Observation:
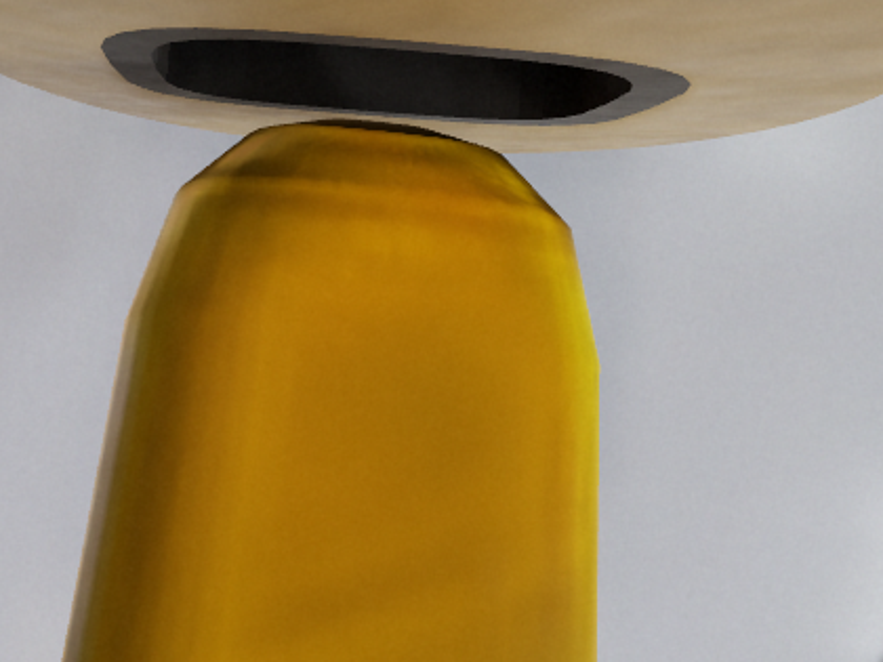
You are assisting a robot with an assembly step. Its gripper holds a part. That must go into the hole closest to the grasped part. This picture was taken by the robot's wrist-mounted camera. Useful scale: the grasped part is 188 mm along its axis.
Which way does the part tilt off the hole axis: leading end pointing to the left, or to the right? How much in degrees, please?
0°

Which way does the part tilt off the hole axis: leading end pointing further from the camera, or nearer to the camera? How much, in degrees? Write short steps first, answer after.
If it were straight, the part would be seen about 80° from end-on
It's seen about 65° from end-on
Its rear end leans 80 - 65 = 15° nearer to the camera, so its leading end points further from the camera
Answer: 15° further
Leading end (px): (376, 135)
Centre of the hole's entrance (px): (380, 85)
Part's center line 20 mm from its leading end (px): (349, 435)
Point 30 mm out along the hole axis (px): (344, 529)
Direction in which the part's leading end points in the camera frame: [0.12, -0.95, 0.28]
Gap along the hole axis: 3.4 mm
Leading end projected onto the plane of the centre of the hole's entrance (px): (380, 86)
